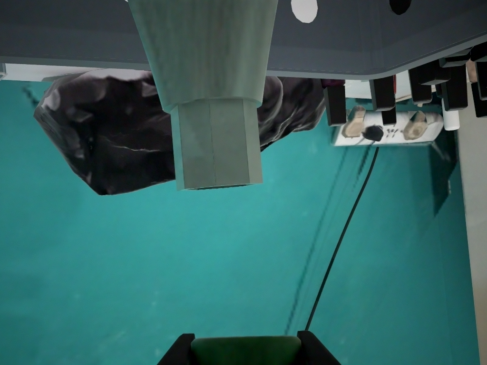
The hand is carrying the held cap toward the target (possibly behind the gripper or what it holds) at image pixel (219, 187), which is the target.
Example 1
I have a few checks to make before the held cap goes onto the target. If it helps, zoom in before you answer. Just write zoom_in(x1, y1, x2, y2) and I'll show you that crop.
zoom_in(70, 65, 370, 365)
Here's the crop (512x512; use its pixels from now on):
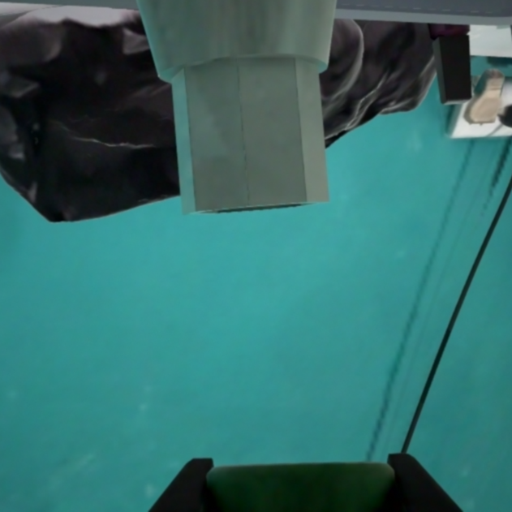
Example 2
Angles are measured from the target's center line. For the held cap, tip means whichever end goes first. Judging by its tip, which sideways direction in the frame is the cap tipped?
Right
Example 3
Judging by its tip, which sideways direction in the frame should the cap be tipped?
Left
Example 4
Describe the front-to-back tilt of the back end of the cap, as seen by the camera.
Leaning toward the camera
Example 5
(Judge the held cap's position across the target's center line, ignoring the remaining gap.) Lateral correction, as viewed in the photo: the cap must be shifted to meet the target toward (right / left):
Left
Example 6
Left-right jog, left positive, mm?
2.8 mm
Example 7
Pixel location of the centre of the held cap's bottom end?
(299, 463)
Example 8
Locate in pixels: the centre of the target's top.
(255, 208)
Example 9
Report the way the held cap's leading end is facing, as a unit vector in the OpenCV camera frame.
[-0.02, -0.95, 0.30]
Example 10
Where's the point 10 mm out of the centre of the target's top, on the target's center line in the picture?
(262, 290)
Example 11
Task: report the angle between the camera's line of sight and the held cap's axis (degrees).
89.4°
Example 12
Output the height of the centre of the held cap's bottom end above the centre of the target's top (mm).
31.2 mm
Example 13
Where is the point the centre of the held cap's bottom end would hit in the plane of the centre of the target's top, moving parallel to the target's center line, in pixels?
(278, 206)
